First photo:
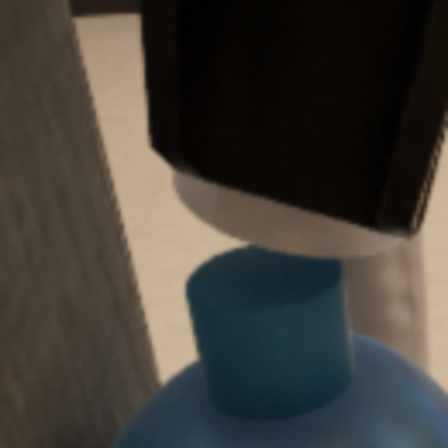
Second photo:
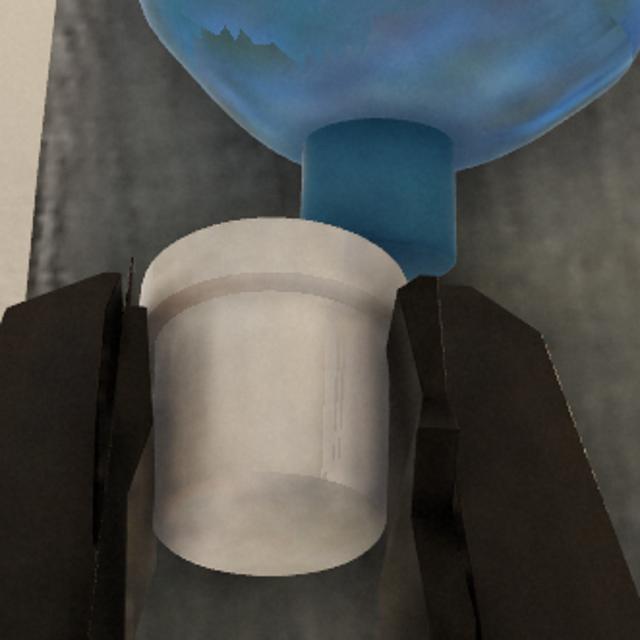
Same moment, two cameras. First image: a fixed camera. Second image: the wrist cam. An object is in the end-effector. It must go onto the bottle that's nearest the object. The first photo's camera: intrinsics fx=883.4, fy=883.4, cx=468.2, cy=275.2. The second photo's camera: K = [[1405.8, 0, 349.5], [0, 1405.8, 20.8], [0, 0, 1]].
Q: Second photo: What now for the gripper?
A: Tilt the object's rear end 17 degrees away from the viewer, pivoting on its leading end. Move the object 9.8 mm to the right and 2.0 mm away from the viewer. Then guide it straight on.
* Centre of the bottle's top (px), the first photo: (264, 272)
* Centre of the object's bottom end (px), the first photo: (297, 199)
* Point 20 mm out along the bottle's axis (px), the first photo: (232, 71)
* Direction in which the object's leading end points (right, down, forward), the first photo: [-0.25, 0.85, 0.46]
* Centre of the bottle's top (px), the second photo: (377, 264)
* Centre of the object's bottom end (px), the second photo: (276, 292)
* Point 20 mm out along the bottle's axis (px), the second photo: (376, 475)
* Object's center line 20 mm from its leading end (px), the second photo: (269, 492)
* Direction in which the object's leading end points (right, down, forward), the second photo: [-0.01, -0.72, 0.69]
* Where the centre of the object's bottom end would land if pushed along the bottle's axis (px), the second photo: (277, 255)
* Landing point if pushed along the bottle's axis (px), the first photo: (301, 230)
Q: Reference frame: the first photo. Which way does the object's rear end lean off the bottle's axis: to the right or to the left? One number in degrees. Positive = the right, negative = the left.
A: 16
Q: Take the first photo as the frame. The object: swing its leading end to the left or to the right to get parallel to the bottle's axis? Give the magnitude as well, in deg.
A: Right, 16 degrees
